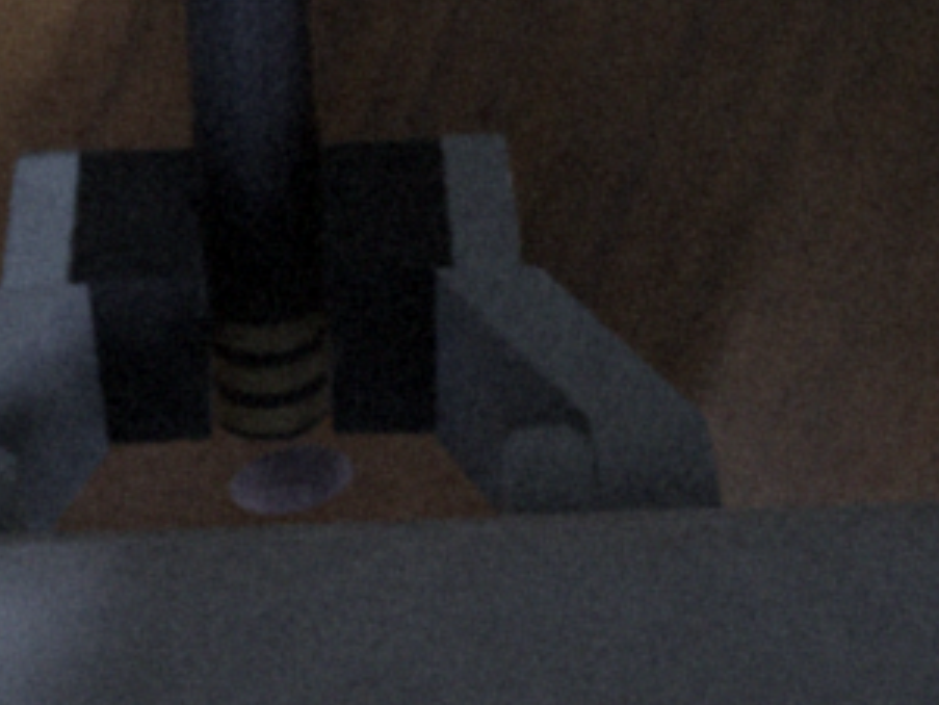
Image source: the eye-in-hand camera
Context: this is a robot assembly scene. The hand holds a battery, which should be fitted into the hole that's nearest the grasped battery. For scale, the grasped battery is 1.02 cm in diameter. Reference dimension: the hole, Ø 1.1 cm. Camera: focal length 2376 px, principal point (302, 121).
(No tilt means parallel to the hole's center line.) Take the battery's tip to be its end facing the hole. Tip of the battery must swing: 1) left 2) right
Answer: 2

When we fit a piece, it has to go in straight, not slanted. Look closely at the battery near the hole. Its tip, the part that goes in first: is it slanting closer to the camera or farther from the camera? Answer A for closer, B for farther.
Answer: B

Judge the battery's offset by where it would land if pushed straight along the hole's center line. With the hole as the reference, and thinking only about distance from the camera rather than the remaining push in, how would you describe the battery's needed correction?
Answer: Further from the camera

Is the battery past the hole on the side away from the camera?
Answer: No

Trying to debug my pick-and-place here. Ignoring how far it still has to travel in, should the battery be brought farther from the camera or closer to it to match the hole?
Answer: Farther
